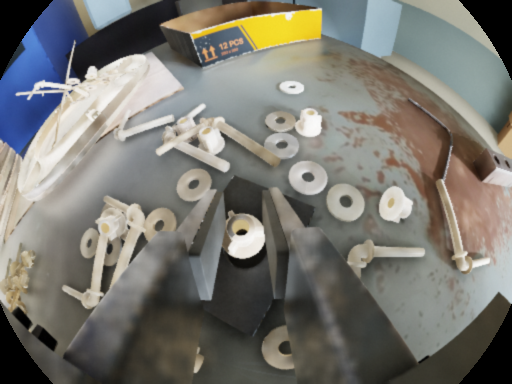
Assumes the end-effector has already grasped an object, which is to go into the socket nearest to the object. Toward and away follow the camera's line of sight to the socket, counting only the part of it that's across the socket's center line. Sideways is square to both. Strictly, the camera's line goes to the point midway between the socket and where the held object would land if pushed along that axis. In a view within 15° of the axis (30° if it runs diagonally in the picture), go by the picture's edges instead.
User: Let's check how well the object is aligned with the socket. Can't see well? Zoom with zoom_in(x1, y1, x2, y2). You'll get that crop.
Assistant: zoom_in(200, 180, 300, 280)
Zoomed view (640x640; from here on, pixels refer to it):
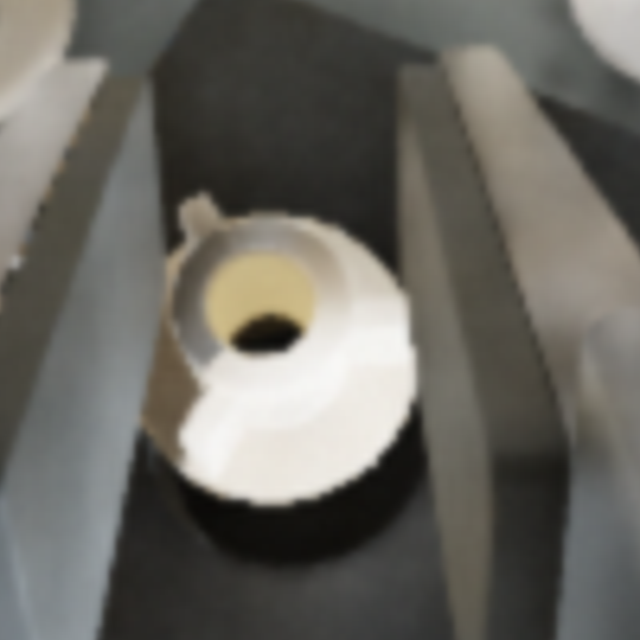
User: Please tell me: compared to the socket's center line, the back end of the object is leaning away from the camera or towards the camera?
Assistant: Towards
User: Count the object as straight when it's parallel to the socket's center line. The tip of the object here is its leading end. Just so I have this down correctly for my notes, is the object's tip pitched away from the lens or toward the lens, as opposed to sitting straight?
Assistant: Away
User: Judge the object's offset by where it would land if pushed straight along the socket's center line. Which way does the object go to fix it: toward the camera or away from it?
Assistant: Toward the camera, 4.2 mm.
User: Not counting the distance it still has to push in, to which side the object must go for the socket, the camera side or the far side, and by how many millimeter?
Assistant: To the camera side, 4.2 mm.
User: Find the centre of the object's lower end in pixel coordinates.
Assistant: (271, 359)
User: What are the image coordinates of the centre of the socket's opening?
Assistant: (286, 423)
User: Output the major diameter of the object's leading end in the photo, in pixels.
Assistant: 288 px
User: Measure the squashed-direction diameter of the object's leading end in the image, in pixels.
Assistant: 277 px
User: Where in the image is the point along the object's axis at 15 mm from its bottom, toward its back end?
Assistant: (263, 315)
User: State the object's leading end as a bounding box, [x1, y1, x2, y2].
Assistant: [129, 224, 415, 502]
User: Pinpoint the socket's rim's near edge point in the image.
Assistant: (361, 546)
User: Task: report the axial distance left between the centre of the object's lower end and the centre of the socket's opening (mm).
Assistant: 4.1 mm
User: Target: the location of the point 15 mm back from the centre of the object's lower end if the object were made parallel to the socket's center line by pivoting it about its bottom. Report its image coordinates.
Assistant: (238, 299)
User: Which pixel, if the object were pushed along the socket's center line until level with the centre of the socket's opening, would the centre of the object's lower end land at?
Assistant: (279, 373)
